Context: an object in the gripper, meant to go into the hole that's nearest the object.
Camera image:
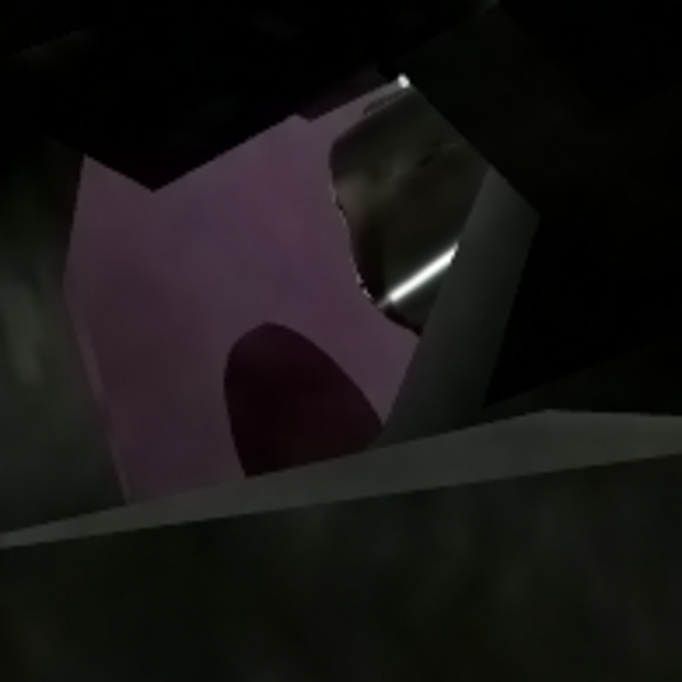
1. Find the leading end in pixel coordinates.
(414, 236)
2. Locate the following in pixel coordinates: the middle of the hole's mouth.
(326, 464)
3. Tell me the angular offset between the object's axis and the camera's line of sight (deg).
61°
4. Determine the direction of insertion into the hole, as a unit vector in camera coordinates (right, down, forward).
[-0.80, 0.53, 0.28]
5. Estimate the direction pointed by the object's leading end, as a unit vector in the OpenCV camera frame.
[-0.80, 0.46, 0.40]
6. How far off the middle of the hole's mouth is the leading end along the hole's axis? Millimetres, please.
10.7 mm
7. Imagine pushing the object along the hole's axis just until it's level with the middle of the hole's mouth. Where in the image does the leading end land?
(254, 333)
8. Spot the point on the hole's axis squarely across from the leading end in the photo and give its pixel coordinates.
(488, 368)
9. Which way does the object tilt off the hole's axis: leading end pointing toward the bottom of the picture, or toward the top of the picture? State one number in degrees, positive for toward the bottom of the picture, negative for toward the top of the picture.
-5
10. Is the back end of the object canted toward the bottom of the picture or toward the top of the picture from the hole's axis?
Down
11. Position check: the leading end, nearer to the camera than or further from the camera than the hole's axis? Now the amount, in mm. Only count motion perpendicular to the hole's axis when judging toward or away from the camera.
Further, 0.3 mm
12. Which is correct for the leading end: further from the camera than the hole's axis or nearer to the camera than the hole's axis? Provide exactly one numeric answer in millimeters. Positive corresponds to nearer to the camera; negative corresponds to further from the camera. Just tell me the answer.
-0.3
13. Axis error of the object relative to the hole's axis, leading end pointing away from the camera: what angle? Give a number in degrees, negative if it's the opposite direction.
6
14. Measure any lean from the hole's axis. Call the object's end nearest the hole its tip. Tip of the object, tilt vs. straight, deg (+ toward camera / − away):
-6°
